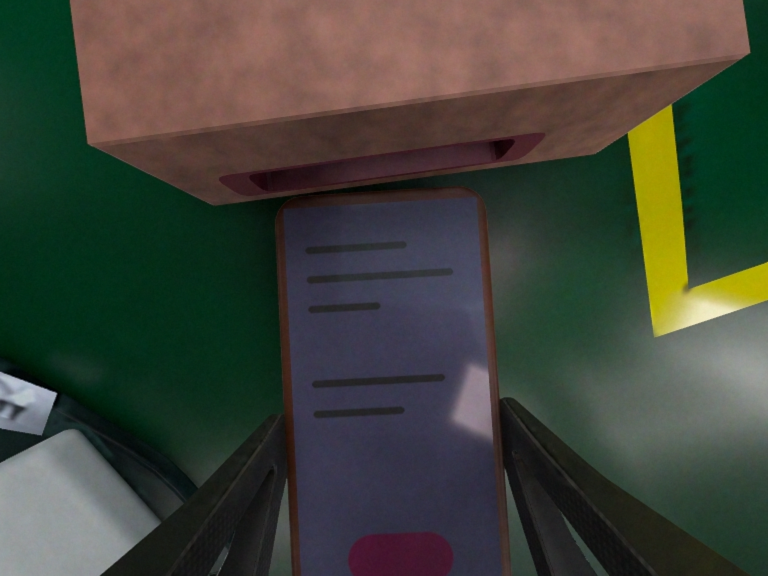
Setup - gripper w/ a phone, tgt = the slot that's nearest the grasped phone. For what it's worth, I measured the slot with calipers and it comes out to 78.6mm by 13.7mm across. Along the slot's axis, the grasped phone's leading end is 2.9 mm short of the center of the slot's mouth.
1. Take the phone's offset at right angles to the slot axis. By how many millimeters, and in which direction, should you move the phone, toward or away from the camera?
14.0 mm toward the camera
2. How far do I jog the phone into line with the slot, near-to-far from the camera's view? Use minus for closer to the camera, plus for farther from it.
-14.0 mm
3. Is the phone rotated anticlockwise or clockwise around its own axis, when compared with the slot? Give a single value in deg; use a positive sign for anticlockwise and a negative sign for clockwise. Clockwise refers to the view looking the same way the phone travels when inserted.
0
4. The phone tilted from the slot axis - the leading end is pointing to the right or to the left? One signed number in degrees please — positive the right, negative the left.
4
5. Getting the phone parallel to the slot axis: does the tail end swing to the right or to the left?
Right
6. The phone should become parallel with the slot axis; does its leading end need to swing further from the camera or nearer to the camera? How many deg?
1° nearer
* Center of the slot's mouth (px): (381, 167)
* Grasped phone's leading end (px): (378, 193)
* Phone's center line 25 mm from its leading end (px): (383, 262)
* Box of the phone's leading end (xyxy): [288, 183, 470, 202]
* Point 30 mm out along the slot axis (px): (394, 263)
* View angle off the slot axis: 66°
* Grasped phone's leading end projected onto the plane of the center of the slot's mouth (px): (377, 185)
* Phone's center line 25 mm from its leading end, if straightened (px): (388, 262)
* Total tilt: 4°
